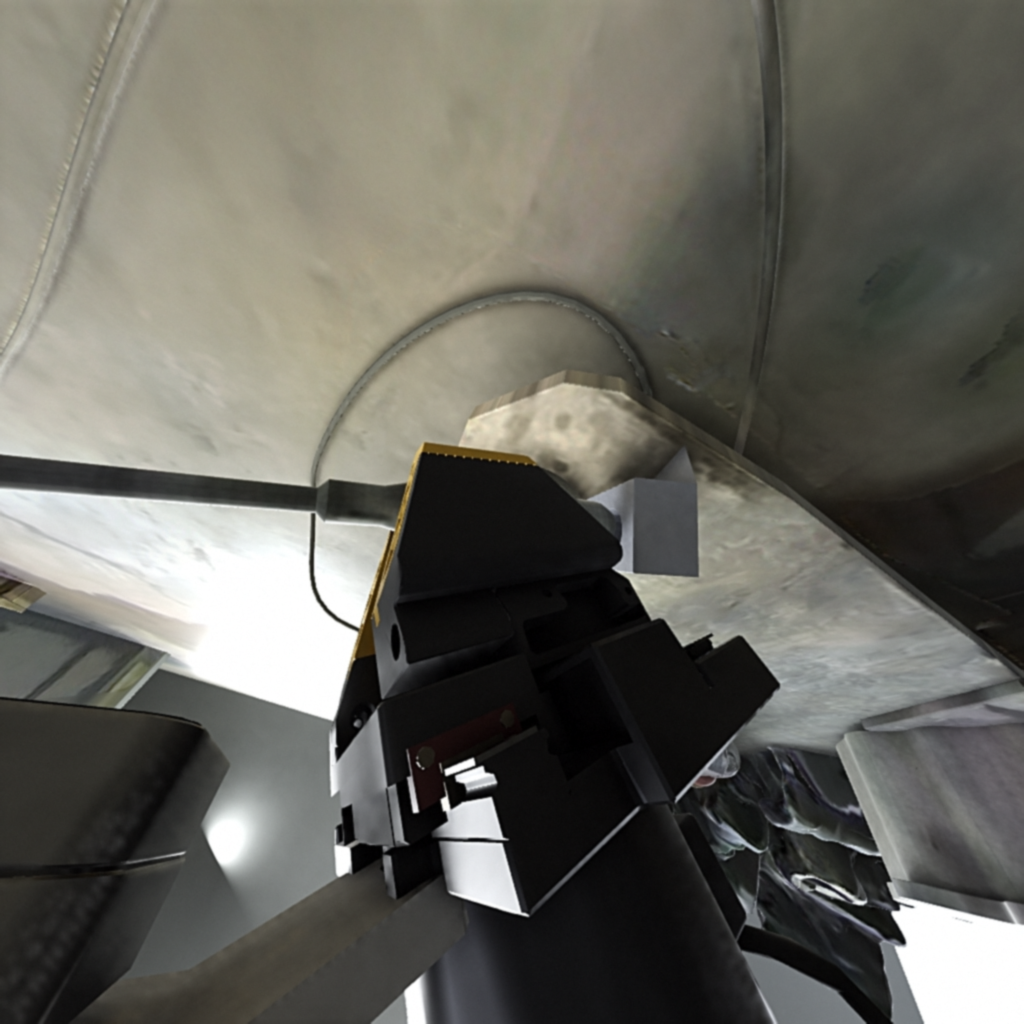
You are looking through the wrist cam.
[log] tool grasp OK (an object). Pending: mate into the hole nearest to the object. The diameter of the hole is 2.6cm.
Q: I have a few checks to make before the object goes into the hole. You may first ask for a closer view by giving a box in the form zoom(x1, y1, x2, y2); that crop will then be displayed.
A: zoom(560, 490, 660, 590)
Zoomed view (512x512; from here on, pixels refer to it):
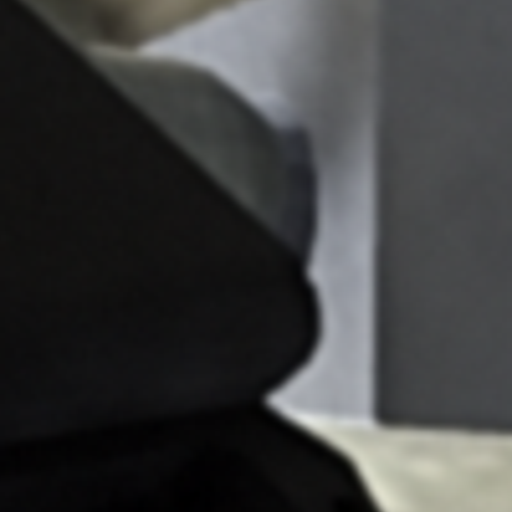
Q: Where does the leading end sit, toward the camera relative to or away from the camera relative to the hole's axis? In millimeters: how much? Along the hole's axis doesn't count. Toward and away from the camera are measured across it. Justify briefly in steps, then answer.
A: Leading end at (216, 182), hole at (257, 215)
Gap along the axis ≈ 6.9 mm
Pushed straight in, it lands at (280, 187)
Its miss has a component of 21.1 px toward the camera
Scale that way ≈ 4.36 px/mm
Offset = 21.1 / 4.36 = 4.8 mm
So: Toward, 4.8 mm
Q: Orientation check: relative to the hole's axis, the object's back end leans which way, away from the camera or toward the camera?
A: Toward
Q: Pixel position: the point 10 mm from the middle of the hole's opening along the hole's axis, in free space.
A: (166, 208)
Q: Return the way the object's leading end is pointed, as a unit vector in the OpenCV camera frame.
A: [0.84, 0.08, 0.53]
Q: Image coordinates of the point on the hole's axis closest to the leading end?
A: (195, 210)
